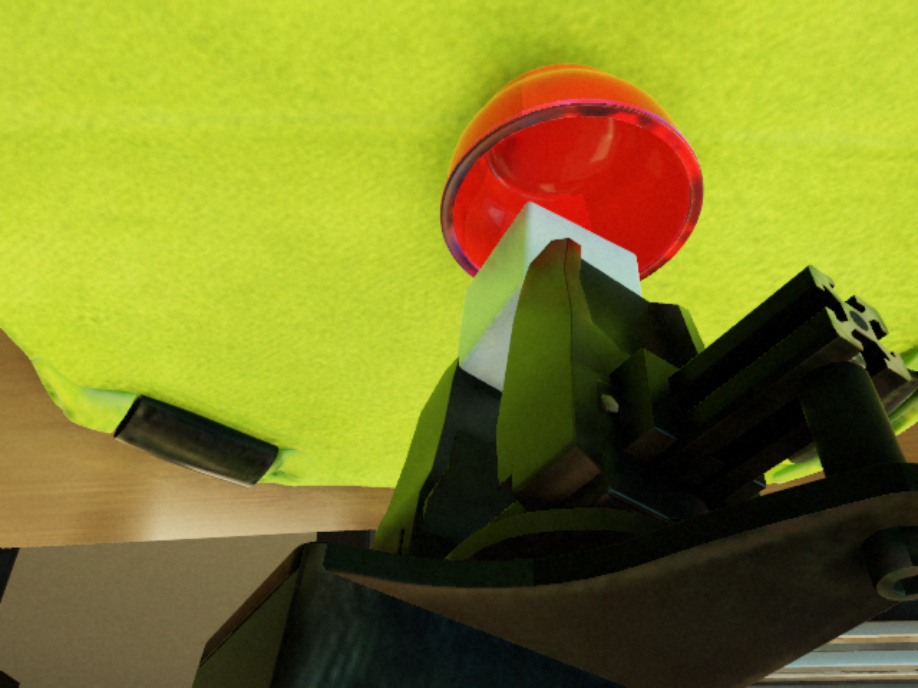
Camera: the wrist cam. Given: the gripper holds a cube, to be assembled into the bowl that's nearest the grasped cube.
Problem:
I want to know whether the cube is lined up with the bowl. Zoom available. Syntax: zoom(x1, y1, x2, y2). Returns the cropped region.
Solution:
zoom(260, 0, 760, 500)
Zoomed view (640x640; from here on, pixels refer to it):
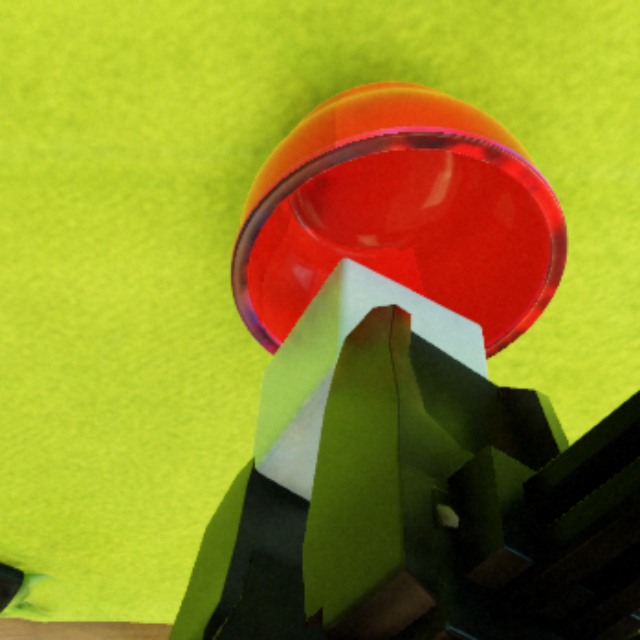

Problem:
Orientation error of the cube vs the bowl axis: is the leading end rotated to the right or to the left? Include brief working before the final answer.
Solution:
Leading end at (369, 348)
10 mm back along its center line: (368, 391)
If it were straight, that would be at (375, 399)
The difference has a component of 5.1 px to the left
At about 7.17 px/mm, that's 5.1 / 7.17 = 0.7 mm
Its tail end leans asin(0.7 / 10) = 4° that way, so its leading end points to the right
Final answer: right

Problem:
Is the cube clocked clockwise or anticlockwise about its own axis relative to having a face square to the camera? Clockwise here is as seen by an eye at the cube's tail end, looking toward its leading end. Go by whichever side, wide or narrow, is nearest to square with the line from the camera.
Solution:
clockwise

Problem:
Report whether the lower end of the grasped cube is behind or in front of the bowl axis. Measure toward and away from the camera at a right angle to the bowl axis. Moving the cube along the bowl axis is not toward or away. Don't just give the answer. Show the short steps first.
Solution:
Leading end at (369, 348), bowl at (397, 277)
Gap along the axis ≈ 3.7 mm
Pushed straight in, it lands at (366, 330)
Its miss has a component of 47.1 px away from the viewer
Scale that way ≈ 4.96 px/mm
Offset = 47.1 / 4.96 = 9.5 mm
Final answer: behind

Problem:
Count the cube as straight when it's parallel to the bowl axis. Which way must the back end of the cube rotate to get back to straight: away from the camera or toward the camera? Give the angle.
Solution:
Away from the camera, 10°

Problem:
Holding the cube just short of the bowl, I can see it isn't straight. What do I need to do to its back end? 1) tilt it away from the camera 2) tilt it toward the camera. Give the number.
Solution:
1

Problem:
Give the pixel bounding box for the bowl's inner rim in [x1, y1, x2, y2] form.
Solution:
[247, 150, 550, 378]

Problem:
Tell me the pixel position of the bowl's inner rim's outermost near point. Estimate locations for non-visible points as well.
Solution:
(382, 152)

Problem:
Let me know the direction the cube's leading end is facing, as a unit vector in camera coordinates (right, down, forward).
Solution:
[0.09, -0.67, 0.74]
